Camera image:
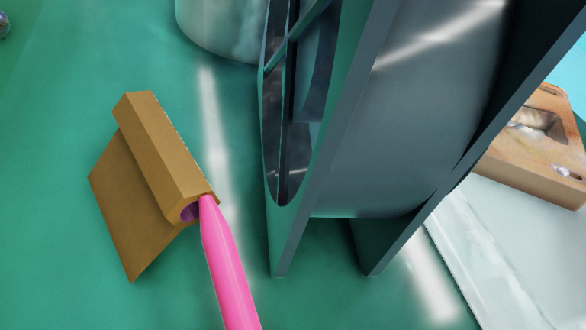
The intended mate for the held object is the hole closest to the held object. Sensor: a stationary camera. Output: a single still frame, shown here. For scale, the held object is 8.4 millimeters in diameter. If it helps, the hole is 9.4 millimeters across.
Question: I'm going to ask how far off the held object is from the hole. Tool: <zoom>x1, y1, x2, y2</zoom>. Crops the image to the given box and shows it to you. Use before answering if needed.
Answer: <zoom>150, 150, 310, 310</zoom>
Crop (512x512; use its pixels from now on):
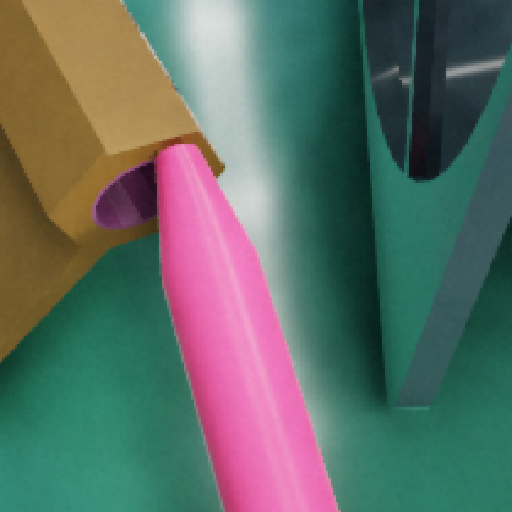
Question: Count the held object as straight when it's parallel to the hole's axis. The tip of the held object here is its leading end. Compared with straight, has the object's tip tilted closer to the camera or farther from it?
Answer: Closer to the camera.
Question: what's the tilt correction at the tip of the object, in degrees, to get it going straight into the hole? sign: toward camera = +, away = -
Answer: -3.5°
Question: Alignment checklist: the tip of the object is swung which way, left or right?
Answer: right
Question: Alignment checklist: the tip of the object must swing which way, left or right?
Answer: left
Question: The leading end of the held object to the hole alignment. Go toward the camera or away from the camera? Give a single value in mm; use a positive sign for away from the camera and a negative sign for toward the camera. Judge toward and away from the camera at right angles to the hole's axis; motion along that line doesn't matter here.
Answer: +4.7
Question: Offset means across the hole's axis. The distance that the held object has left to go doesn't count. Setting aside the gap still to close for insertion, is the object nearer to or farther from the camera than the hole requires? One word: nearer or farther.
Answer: nearer
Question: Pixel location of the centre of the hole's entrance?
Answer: (143, 193)
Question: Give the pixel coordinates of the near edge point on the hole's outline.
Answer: (129, 171)
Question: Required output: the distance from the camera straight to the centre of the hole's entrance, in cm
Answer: 11.4 cm
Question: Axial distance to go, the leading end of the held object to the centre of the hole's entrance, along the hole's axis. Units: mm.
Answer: 1.0 mm
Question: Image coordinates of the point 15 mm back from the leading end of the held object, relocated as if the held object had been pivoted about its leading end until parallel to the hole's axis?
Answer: (254, 284)
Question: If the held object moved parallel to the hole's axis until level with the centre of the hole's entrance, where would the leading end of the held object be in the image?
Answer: (172, 147)
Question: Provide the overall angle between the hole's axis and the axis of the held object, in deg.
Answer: 12.9
